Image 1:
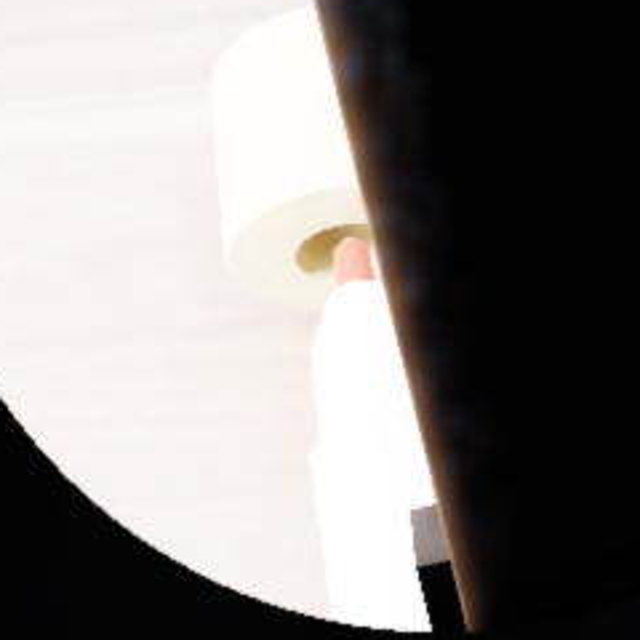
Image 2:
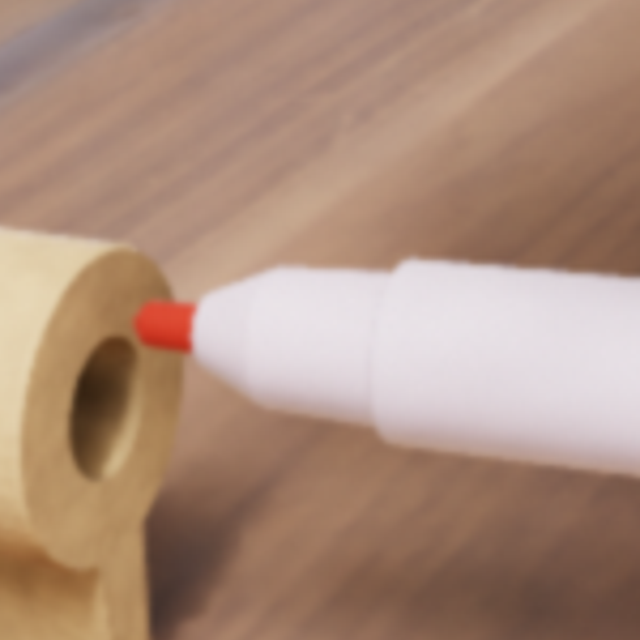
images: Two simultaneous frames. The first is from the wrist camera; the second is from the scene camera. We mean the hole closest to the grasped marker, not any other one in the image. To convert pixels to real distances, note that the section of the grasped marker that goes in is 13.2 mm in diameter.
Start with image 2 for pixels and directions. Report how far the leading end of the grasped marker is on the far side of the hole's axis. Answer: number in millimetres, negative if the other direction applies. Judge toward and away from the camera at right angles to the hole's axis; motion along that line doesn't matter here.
-4.3

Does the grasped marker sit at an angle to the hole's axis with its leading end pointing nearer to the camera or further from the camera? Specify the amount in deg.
nearer, 1°

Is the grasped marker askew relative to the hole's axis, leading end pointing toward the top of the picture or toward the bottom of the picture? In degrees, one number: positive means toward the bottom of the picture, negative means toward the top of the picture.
2

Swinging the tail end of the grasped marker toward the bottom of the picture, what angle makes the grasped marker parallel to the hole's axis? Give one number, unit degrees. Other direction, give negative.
2
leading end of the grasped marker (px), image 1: (348, 236)
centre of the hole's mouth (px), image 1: (350, 252)
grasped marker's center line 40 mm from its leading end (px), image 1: (404, 559)
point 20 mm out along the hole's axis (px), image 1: (370, 395)
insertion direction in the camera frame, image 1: [-0.14, -0.88, 0.45]
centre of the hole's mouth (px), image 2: (107, 408)
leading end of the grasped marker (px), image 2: (130, 321)
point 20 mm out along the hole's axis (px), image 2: (294, 441)
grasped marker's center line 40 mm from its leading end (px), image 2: (542, 367)
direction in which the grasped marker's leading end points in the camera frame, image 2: [-0.89, -0.08, 0.44]
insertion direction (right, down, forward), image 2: [-0.88, -0.12, 0.46]
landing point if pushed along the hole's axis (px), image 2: (100, 317)
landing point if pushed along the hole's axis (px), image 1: (345, 213)

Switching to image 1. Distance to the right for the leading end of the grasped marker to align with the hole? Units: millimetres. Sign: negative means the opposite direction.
0.0
